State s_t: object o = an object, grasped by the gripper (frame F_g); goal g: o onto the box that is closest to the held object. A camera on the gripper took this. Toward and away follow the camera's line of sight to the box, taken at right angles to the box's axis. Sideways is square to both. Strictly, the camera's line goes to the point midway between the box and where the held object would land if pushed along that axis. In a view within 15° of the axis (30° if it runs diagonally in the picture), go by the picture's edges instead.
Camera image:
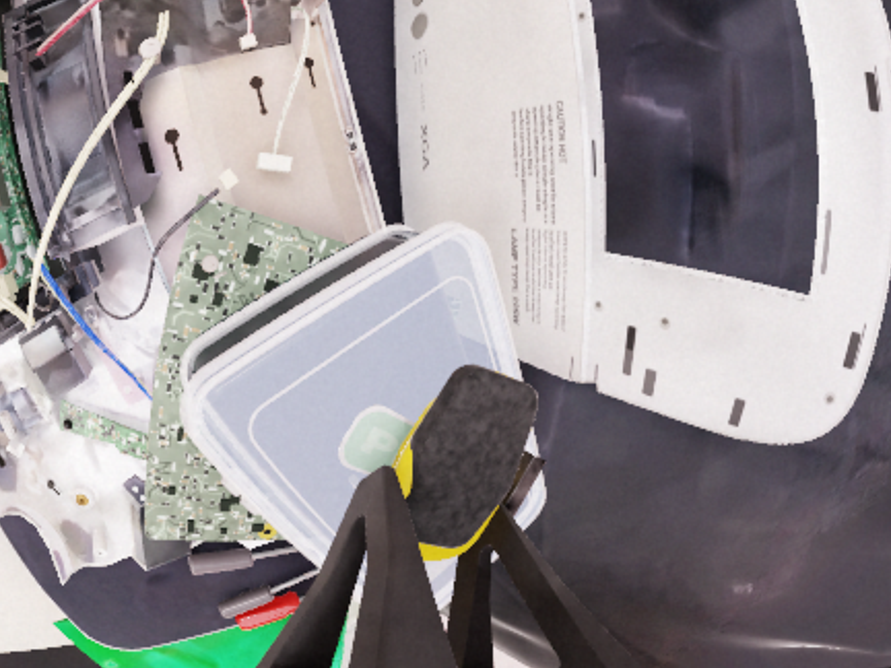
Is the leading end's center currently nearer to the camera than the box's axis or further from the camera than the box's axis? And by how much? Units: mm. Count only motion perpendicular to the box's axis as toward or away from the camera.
23.0 mm nearer
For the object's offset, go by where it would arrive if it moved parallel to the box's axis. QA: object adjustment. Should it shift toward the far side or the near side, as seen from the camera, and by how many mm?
Far side, 23.0 mm
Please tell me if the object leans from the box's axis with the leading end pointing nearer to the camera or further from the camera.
further
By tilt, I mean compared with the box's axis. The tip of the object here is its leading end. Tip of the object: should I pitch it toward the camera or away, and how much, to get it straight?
Toward, 14°
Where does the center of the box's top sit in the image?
[440, 489]
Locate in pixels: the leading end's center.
[437, 457]
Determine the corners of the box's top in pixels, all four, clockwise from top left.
[183, 415], [480, 225], [547, 506], [413, 632]
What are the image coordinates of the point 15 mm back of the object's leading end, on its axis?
[459, 476]
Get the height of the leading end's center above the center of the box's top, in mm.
7.6
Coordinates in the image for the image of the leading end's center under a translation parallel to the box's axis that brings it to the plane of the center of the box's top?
[423, 446]
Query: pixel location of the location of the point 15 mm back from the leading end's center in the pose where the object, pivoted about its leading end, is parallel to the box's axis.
[468, 479]
